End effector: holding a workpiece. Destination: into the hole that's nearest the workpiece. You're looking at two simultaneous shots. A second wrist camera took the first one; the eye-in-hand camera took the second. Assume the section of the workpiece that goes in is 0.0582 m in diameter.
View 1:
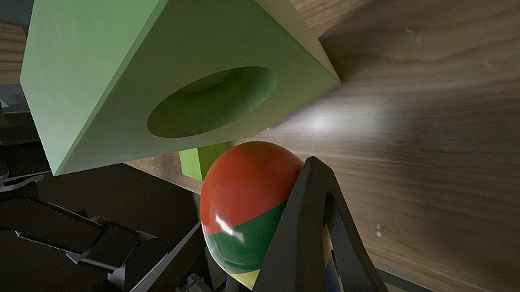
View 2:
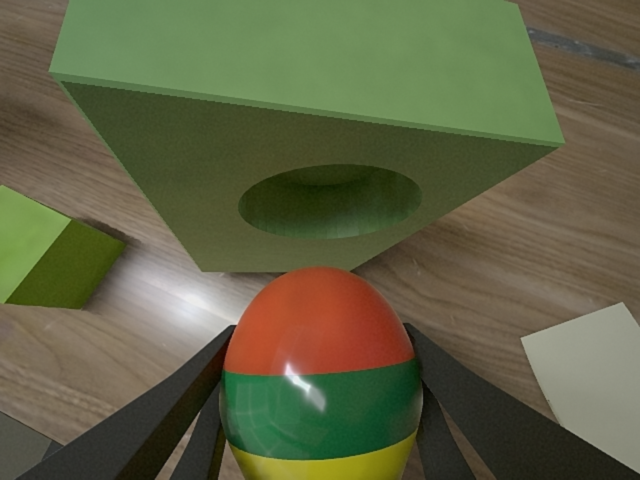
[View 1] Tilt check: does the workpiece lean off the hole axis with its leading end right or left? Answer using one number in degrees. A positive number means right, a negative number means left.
-1
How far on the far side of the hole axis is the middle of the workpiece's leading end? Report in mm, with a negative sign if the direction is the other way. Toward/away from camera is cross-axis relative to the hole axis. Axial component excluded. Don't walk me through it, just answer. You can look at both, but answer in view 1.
6.9
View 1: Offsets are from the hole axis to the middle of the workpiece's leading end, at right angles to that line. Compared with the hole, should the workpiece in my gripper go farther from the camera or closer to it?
It should go closer to the camera.
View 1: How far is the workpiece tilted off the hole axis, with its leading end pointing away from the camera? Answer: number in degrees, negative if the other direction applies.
0
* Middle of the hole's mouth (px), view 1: [218, 109]
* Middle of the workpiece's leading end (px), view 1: [234, 147]
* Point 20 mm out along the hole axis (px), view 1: [235, 146]
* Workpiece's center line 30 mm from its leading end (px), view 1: [260, 201]
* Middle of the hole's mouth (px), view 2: [329, 212]
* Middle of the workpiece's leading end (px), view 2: [315, 268]
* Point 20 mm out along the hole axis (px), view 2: [332, 267]
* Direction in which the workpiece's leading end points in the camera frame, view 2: [-0.05, -0.96, 0.28]
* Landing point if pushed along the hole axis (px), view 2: [313, 217]
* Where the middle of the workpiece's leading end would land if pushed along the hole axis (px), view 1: [219, 114]
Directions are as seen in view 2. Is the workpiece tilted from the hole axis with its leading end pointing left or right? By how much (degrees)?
0°
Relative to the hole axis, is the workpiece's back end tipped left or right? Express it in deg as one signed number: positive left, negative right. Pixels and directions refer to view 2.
0
